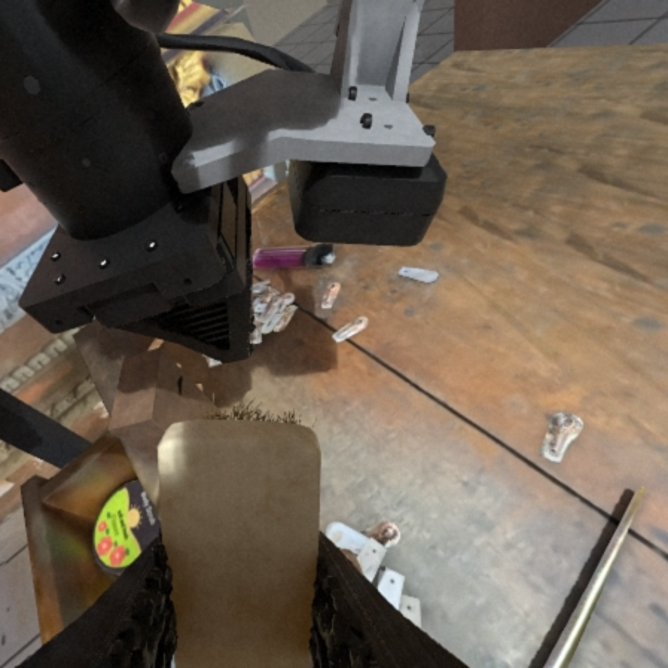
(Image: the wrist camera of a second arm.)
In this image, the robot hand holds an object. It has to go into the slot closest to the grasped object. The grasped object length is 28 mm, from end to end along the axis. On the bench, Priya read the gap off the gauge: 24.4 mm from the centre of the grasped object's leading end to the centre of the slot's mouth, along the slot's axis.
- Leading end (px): (209, 361)
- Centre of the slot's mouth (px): (179, 384)
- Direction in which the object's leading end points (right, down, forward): [-0.88, 0.31, 0.36]
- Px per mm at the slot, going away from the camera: 0.8
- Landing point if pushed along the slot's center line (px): (172, 371)

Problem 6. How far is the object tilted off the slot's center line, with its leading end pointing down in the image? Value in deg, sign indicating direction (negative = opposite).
+4
